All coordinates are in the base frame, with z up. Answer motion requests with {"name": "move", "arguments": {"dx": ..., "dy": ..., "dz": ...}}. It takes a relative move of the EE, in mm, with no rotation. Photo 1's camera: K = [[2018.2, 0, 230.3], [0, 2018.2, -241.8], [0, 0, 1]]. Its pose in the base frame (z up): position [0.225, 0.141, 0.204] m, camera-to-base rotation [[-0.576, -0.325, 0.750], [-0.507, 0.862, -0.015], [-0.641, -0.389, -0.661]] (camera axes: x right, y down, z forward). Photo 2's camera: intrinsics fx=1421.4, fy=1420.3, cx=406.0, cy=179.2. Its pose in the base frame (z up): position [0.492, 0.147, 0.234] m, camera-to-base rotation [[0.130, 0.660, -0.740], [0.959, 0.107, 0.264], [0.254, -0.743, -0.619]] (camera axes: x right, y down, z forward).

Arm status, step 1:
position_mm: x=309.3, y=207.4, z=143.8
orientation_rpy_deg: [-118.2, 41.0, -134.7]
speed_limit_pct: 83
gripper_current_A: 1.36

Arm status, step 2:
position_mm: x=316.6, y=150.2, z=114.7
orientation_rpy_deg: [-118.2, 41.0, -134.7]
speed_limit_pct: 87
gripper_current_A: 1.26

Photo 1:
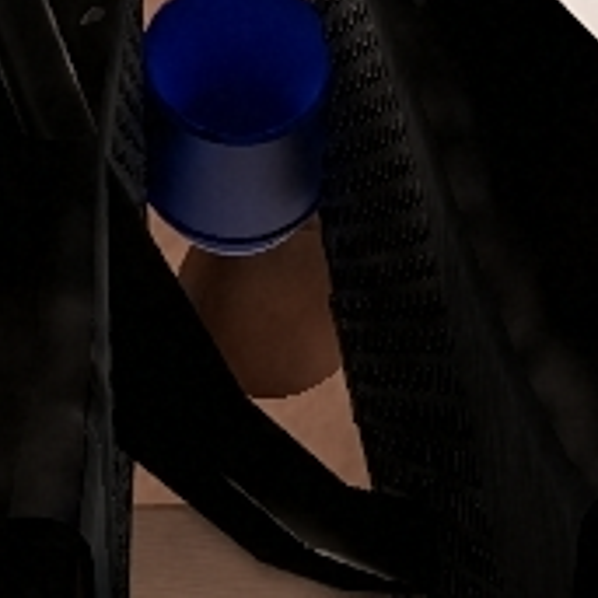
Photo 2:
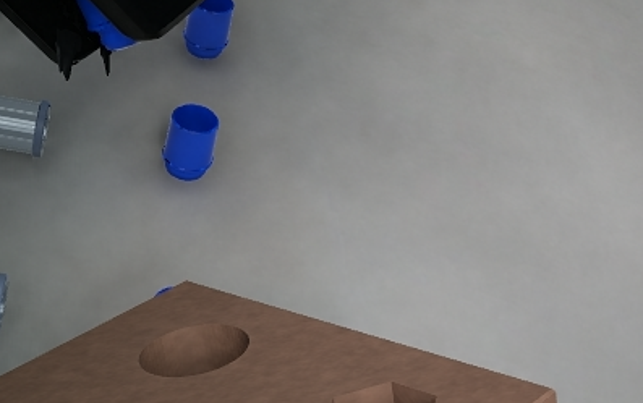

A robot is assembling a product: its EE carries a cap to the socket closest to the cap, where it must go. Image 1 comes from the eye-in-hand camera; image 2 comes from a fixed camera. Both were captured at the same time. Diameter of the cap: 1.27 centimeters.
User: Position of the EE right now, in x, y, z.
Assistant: x=316.6, y=150.2, z=114.7
